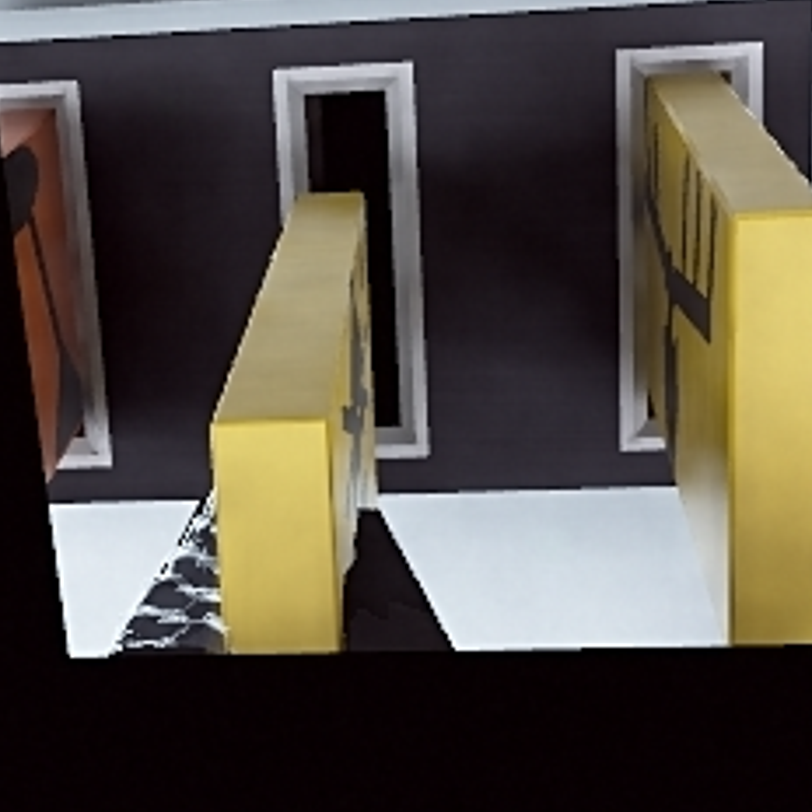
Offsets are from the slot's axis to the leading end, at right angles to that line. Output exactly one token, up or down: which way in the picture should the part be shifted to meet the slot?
up

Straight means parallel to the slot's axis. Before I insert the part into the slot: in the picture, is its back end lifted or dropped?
Lifted

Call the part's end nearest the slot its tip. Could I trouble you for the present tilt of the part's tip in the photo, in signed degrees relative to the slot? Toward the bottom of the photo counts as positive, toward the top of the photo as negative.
+3°

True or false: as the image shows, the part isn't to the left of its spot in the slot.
False

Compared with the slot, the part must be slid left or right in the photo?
Right

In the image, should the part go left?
No
